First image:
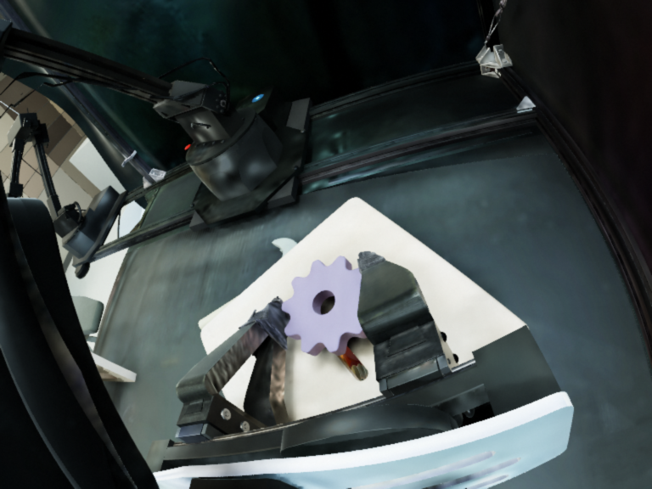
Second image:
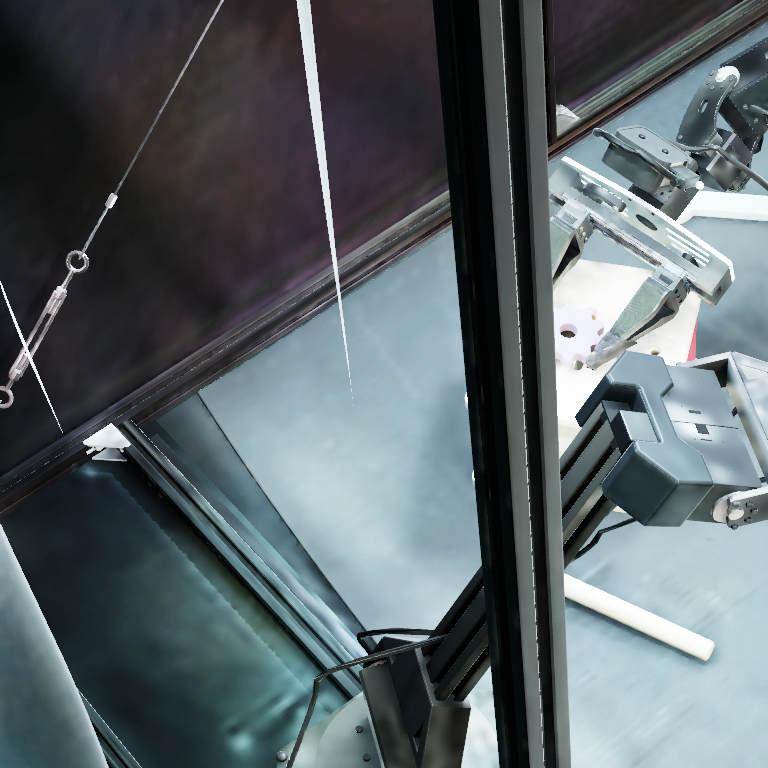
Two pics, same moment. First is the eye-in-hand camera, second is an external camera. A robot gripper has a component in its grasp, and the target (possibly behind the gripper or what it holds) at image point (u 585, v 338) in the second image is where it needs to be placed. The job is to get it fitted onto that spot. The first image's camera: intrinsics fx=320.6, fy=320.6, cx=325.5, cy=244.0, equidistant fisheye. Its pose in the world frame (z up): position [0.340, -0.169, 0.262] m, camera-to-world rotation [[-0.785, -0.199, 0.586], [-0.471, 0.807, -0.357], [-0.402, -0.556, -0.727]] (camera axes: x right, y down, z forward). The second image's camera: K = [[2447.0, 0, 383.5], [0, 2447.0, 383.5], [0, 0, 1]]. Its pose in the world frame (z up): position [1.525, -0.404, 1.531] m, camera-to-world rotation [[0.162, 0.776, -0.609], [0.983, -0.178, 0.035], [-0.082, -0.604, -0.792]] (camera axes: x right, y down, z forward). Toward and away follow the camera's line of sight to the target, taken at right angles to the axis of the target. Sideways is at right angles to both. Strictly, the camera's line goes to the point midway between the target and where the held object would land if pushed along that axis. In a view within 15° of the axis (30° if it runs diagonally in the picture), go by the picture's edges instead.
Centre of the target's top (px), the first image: (331, 339)
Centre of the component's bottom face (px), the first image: (331, 308)
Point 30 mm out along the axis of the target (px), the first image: (306, 319)
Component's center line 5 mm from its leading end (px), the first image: (327, 304)
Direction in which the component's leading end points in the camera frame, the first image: [0.48, 0.48, 0.73]
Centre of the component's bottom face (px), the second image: (567, 337)
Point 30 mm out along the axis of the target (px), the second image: (585, 313)
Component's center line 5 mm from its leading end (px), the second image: (567, 333)
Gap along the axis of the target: 9.9 mm
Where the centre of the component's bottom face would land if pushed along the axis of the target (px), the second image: (567, 345)
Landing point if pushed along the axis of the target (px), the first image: (338, 315)
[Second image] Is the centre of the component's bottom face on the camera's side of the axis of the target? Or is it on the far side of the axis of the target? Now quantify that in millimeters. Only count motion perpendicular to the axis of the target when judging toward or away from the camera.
6.0 mm to the camera's side
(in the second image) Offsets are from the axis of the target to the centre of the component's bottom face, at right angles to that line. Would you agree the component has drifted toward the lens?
Yes
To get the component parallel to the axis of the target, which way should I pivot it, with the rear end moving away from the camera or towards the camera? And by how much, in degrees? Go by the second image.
2 degrees away
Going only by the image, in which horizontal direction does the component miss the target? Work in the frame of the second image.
Leftward
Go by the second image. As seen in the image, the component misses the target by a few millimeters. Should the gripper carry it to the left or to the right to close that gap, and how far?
To the right, 13.4 mm
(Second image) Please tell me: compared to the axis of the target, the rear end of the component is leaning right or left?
Right
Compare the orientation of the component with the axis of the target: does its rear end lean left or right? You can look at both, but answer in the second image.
Right
